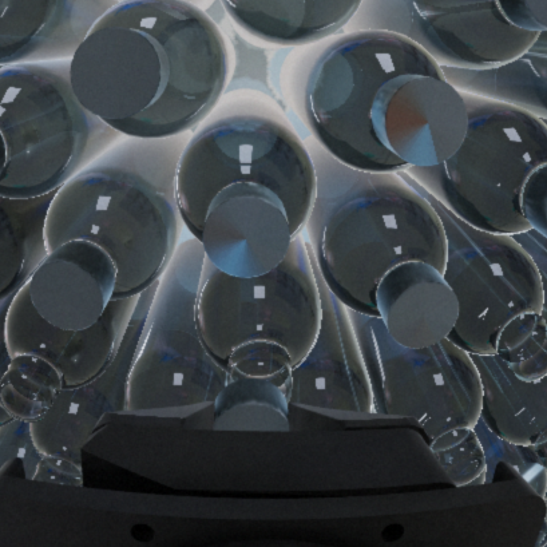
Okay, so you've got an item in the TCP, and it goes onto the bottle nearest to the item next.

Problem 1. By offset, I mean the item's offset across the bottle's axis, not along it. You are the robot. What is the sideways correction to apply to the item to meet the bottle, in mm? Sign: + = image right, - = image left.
+3.9 mm

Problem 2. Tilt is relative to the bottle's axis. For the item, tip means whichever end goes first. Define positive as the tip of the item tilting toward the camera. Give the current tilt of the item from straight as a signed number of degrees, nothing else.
-7

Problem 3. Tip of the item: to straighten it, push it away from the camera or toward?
Toward

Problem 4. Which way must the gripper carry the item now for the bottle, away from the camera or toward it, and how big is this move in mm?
Toward the camera, 4.0 mm.
